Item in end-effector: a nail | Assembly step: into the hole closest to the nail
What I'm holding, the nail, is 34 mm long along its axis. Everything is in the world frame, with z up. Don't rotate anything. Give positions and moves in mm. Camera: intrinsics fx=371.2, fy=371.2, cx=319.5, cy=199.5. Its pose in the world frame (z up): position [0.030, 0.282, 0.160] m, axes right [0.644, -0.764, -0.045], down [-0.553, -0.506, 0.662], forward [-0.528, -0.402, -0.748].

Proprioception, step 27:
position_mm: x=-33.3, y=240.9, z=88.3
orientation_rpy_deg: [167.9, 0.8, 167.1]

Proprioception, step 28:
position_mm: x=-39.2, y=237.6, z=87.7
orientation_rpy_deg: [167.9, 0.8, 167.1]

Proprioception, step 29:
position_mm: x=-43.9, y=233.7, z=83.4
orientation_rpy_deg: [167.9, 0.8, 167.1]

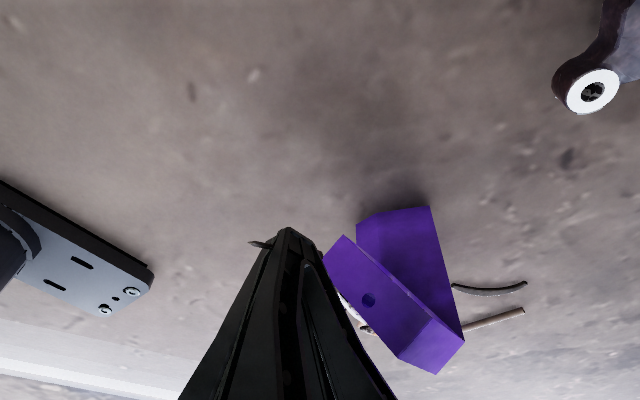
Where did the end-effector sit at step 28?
x=-39.2, y=237.6, z=87.7

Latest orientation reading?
[167.9, 0.8, 167.1]

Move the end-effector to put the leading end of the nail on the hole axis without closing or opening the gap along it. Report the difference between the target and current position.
x=1.5, y=-2.1, z=6.8
